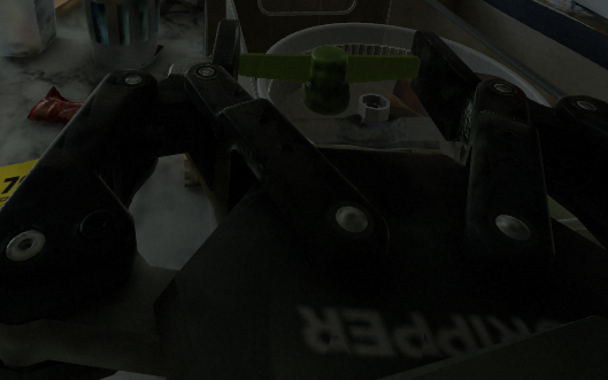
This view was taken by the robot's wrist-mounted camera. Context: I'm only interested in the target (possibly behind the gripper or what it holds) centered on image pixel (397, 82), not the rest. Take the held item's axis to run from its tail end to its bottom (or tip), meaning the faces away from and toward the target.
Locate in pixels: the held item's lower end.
(324, 103)
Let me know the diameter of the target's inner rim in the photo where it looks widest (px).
298
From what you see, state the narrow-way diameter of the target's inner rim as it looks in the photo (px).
146
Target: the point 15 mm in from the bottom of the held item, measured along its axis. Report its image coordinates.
(328, 69)
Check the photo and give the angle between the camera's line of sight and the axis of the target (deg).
60
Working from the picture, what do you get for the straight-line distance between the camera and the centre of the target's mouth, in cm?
19.1 cm
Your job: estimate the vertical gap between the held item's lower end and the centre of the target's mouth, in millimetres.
0.2
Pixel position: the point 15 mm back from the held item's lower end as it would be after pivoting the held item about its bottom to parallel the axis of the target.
(329, 69)
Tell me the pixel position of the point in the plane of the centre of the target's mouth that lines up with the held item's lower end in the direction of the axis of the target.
(324, 104)
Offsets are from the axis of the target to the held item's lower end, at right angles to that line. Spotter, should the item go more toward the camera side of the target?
No
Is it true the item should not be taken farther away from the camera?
No
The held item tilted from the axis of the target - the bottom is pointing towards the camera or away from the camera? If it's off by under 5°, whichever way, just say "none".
none
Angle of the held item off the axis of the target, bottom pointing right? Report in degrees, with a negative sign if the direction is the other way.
1
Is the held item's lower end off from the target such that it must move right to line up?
yes
